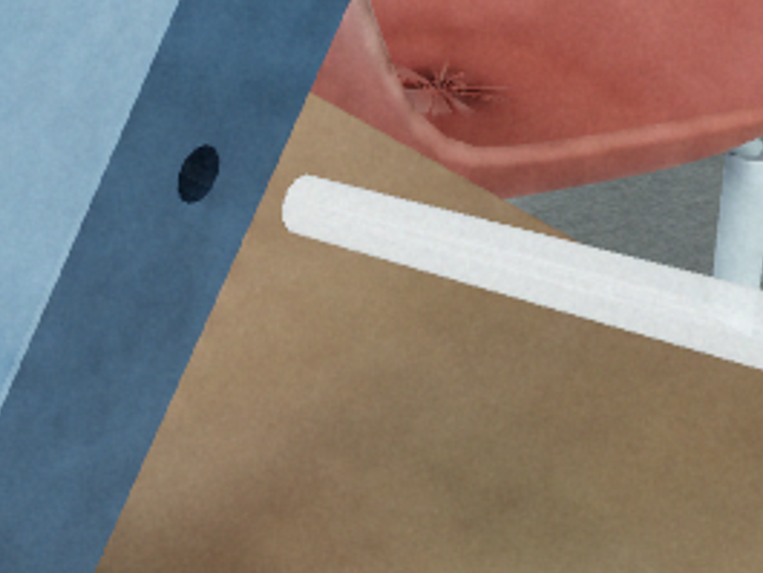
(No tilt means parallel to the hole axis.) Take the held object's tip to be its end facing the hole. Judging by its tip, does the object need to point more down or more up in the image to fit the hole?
up
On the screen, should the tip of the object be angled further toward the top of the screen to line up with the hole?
Yes
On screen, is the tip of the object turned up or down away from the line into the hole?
down
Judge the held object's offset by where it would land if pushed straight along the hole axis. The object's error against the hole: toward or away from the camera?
Toward
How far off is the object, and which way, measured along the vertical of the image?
1 mm toward the top
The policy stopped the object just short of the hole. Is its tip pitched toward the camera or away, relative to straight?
Its tip is pitched away from the camera.
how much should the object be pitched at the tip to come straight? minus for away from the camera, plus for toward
+5°
